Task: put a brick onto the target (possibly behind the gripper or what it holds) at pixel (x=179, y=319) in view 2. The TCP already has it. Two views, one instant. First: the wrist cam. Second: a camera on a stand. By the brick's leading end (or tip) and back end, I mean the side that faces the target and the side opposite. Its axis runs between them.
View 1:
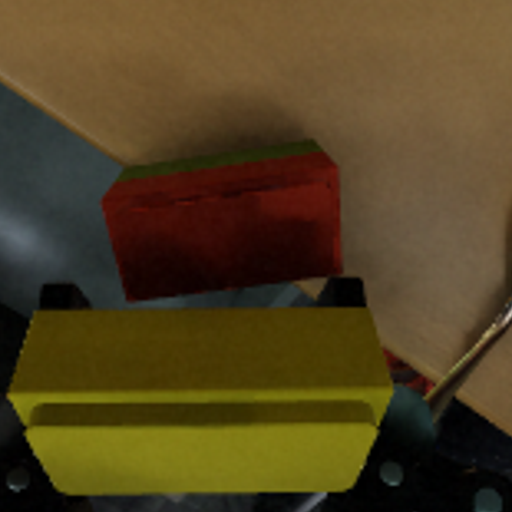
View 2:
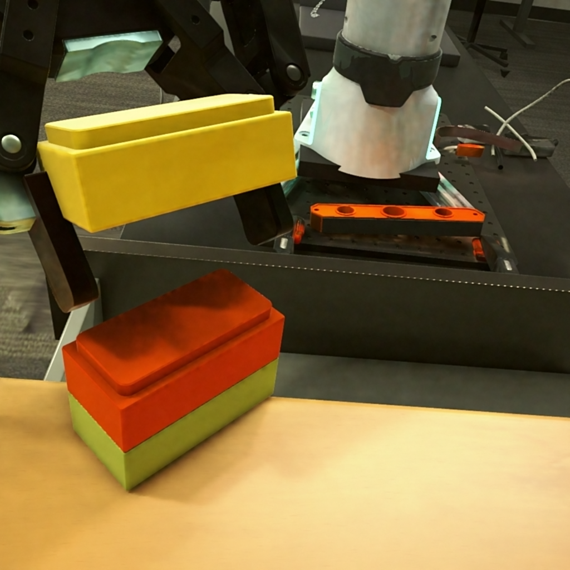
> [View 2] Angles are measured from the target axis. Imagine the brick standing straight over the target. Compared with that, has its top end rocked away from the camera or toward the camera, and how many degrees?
Away from the camera, 17 degrees.
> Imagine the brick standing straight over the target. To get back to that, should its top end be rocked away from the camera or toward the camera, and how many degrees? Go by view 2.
Toward the camera, 17 degrees.
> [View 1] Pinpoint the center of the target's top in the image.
(225, 245)
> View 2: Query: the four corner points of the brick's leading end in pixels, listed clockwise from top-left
(49, 211), (239, 166), (298, 178), (90, 233)
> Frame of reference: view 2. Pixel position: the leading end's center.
(177, 194)
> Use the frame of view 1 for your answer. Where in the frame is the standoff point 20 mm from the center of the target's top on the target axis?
(226, 276)
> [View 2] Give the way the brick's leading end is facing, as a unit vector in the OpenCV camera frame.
[0.09, 0.92, 0.39]
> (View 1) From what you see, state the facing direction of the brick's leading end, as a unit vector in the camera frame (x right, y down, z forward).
[-0.01, -0.73, 0.69]
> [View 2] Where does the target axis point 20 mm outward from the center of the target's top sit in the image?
(180, 267)
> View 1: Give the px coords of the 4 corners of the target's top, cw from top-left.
(106, 212), (333, 180), (337, 276), (130, 303)
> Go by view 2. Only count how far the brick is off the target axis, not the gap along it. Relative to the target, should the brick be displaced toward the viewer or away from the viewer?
Toward the viewer
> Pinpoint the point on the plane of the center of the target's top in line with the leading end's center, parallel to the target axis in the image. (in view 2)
(176, 295)
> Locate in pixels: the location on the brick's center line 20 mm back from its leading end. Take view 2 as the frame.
(165, 123)
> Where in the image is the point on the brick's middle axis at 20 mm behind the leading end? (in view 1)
(203, 444)
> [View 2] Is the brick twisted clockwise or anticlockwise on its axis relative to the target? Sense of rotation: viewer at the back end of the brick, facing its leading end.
clockwise
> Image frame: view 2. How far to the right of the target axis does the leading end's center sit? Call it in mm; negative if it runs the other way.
-1.2
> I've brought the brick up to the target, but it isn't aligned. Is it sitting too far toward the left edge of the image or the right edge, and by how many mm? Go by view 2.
The left edge, 1.2 mm
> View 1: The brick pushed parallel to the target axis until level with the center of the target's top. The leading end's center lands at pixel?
(208, 281)
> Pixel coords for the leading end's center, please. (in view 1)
(205, 357)
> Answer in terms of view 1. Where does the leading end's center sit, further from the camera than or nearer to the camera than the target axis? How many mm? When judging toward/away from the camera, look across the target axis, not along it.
further, 10.8 mm
